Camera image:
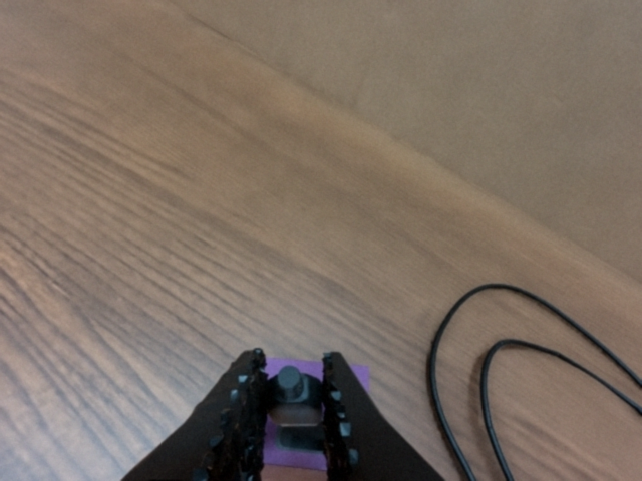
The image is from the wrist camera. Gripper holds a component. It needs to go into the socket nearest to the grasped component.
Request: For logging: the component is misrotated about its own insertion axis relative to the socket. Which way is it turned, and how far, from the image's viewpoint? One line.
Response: counterclockwise 6.5 degrees
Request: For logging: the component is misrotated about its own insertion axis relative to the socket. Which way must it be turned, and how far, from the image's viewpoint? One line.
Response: clockwise 6.5 degrees
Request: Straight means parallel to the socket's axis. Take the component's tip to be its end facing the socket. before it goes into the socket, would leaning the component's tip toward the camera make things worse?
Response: no
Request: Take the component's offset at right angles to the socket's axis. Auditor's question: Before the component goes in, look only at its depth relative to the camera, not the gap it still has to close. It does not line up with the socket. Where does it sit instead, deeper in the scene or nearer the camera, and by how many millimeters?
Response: Deeper in the scene, 2 mm
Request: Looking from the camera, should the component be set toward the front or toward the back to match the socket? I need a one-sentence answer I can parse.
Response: It should be set toward the front.
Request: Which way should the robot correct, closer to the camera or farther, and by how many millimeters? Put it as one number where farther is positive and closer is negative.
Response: -2 mm
